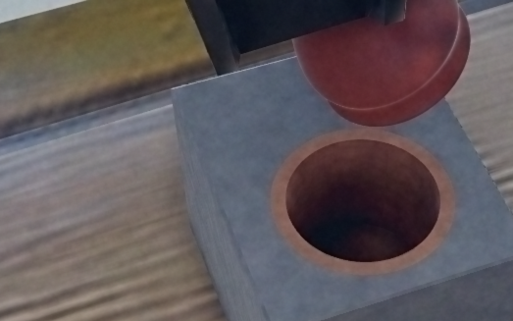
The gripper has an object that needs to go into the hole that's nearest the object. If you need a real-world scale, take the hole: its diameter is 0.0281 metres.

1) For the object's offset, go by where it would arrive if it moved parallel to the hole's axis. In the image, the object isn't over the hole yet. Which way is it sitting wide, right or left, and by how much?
Right, 4 mm
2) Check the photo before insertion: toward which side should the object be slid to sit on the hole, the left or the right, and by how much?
The left, 4 mm
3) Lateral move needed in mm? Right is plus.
-4 mm
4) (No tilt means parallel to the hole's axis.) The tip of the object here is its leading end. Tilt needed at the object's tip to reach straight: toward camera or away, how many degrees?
Toward, 11°
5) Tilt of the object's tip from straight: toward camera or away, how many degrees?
Away, 11°
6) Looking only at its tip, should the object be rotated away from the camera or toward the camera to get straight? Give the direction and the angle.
Toward the camera, 11°
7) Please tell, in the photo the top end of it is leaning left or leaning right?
left
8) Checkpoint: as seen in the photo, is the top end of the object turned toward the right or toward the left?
left
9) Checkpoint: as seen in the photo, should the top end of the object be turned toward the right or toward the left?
right
